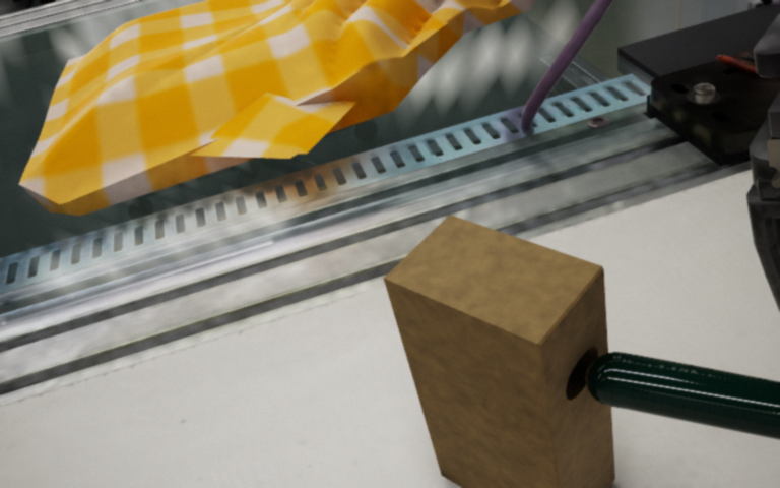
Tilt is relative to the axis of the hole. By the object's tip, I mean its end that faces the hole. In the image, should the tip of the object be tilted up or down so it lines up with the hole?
up
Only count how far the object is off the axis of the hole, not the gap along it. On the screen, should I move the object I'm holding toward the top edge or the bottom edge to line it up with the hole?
bottom
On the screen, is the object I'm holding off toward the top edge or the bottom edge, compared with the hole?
top
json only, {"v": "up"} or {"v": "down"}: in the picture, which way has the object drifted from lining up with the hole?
{"v": "up"}
